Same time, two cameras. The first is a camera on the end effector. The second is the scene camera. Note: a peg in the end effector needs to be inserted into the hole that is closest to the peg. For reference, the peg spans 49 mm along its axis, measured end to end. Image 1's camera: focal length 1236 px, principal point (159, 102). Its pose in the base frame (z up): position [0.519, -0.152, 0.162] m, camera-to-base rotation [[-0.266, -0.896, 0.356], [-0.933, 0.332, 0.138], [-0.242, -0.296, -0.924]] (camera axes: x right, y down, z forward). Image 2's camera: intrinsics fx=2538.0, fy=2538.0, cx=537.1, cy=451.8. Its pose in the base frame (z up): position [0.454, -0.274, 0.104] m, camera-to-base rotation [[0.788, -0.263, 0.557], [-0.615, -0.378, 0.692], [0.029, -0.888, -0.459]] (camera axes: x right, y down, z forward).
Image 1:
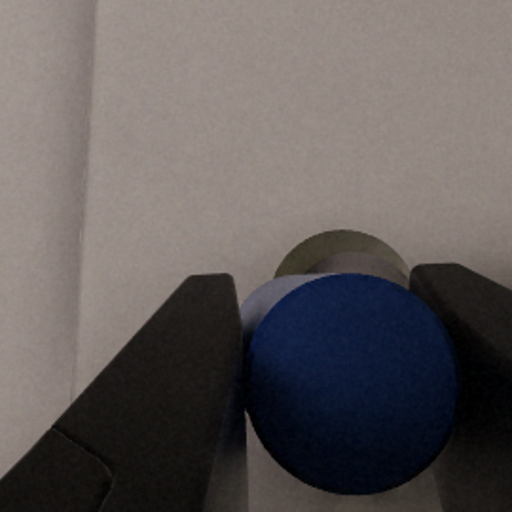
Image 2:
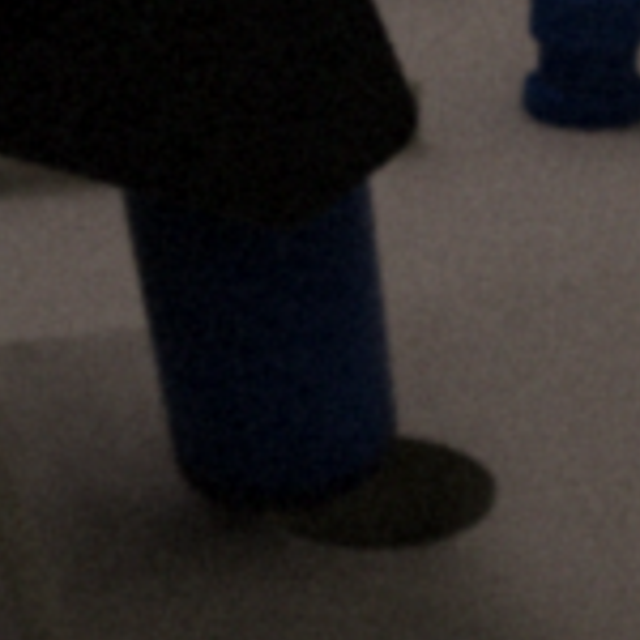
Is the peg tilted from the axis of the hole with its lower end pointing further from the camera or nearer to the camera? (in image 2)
further

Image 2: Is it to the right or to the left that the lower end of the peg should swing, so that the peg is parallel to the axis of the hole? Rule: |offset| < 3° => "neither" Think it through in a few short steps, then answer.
Lower end at (286, 439)
10 mm back along its center line: (269, 330)
If it were straight, that would be at (284, 310)
The difference has a component of 14.3 px to the left
At about 14.65 px/mm, that's 14.3 / 14.65 = 1.0 mm
Its top leans asin(1.0 / 10) = 6° that way, so its lower end points to the right
So: left

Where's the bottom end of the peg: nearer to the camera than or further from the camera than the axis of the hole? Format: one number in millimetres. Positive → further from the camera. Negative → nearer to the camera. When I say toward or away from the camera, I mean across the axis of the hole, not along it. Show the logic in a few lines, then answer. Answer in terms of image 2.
Lower end at (286, 439), hole at (376, 488)
Gap along the axis ≈ 2.4 mm
Pushed straight in, it lands at (287, 469)
Its miss has a component of 19.7 px further from the camera
Scale that way ≈ 6.63 px/mm
Offset = 19.7 / 6.63 = 3.0 mm
So: +3.0
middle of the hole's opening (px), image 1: (342, 302)
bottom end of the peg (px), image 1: (299, 346)
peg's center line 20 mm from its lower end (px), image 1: (316, 357)
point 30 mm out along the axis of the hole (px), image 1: (308, 255)
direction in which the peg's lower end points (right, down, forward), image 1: [0.03, 0.14, 0.99]
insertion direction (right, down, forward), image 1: [0.24, 0.30, 0.92]
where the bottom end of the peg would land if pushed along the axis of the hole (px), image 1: (302, 348)

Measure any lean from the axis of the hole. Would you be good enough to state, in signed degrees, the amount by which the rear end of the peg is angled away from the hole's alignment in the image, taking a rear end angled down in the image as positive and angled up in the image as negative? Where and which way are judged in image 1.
+10°

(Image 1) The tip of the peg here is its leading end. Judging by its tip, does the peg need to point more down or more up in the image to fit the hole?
down
